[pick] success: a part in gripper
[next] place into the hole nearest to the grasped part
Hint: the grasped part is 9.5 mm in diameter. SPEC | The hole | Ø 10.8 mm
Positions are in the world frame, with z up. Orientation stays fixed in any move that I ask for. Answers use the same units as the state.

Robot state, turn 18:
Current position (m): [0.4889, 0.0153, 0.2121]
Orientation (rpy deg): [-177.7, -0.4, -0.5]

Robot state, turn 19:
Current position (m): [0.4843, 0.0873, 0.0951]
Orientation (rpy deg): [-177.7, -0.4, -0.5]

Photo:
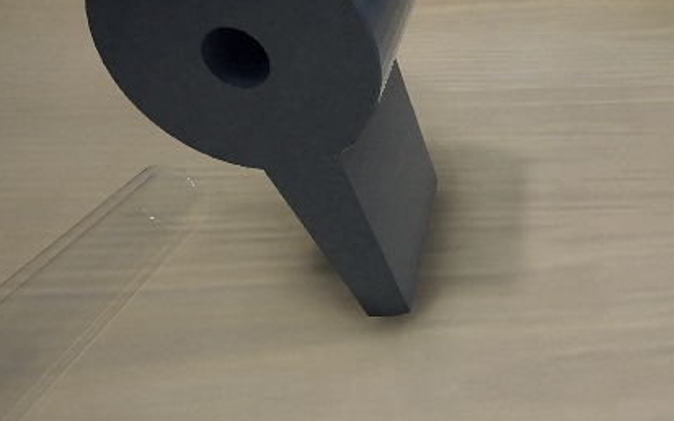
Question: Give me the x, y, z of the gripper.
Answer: [0.4843, 0.0873, 0.0951]
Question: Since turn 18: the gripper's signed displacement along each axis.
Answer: [-0.0046, 0.0720, -0.1170]
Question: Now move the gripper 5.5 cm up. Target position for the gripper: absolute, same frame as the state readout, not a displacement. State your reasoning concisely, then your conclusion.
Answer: Now at [0.4843, 0.0873, 0.0951]
Move by [0.0000, 0.0000, 0.0550]
x: 0.4843 + 0.0000 = 0.4843
y: 0.0873 + 0.0000 = 0.0873
z: 0.0951 + 0.0550 = 0.1501
Answer: [0.4843, 0.0873, 0.1501]
